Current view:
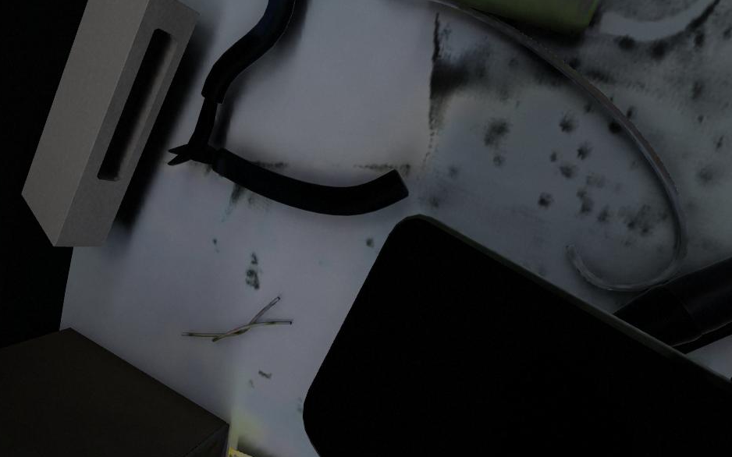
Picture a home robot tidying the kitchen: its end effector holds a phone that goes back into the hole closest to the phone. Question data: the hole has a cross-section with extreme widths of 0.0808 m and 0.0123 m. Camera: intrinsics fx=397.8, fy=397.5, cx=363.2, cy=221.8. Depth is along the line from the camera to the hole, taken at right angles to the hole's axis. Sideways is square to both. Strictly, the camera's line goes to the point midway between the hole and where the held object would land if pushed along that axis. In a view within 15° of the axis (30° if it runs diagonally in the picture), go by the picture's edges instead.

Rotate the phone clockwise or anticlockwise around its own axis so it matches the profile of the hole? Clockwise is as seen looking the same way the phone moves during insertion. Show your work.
Across its leading end, its midline runs from (310, 401) to (404, 222)
Matched to the hole, that would run from (314, 401) to (401, 221)
So it's rolled about 3° clockwise
Answer: Anticlockwise

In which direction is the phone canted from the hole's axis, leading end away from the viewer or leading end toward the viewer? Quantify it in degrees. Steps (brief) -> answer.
If it were straight, the phone would be seen about 71° from end-on
It's seen about 54° from end-on
Its tail end leans 71 - 54 = 17° toward the viewer, so its leading end points away from the viewer
Answer: 17° away

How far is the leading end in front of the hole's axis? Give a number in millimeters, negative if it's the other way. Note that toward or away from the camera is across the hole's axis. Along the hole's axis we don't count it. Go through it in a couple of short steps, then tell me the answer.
Leading end at (355, 315), hole at (136, 110)
Gap along the axis ≈ 154.3 mm
Pushed straight in, it lands at (140, 112)
Its miss has a component of 4.0 px away from the viewer
Scale that way ≈ 1.98 px/mm
Offset = 4.0 / 1.98 = 2.0 mm
Answer: -2.0

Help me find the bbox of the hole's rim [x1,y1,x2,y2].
[95, 26, 180, 182]

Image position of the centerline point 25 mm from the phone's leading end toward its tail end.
(408, 365)

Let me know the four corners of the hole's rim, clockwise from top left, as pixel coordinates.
(155, 26), (180, 38), (120, 182), (95, 178)

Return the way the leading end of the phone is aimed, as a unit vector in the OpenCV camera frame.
[-0.60, -0.41, 0.68]

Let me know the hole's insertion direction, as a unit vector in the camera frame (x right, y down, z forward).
[-0.70, -0.55, 0.45]
